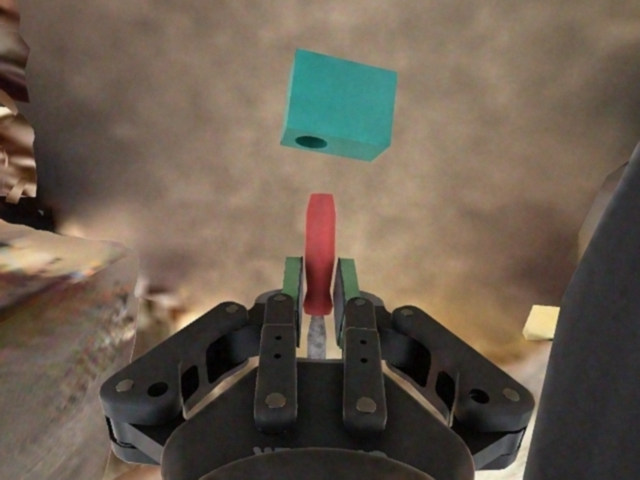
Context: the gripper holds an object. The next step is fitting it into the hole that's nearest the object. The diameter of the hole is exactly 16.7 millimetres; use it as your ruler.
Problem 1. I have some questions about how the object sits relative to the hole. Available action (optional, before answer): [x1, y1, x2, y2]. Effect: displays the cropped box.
[200, 110, 420, 330]
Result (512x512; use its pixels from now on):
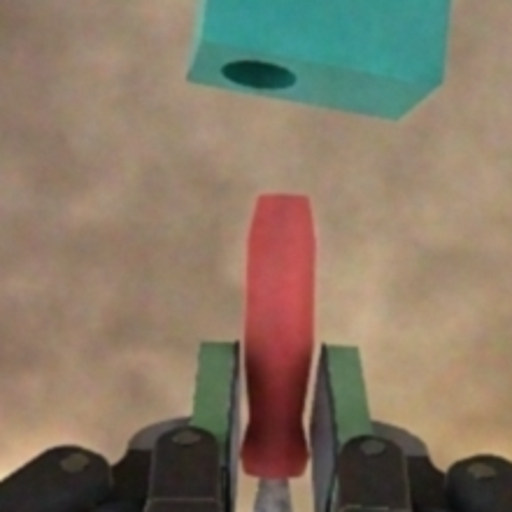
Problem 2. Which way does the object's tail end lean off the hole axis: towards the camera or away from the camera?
away
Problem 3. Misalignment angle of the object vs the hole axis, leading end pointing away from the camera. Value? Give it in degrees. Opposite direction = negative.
-7
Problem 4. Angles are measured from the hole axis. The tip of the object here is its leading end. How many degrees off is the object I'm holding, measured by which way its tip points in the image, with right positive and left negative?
-5°
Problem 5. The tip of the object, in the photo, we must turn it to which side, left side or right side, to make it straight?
right
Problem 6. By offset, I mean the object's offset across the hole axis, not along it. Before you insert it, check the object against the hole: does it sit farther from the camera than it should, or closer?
Farther
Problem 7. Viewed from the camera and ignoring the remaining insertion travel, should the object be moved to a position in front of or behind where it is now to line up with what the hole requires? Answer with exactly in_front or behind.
in_front
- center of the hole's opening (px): (258, 75)
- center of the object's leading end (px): (283, 196)
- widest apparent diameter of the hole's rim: 76 px
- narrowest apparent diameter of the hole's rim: 27 px
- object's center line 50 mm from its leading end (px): (276, 419)
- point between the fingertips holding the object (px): (276, 389)
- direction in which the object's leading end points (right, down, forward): [0.03, -1.00, -0.01]
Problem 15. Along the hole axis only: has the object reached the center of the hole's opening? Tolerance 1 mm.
no
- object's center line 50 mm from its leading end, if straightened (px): (257, 419)
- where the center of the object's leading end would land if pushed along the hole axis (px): (296, 89)
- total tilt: 9°
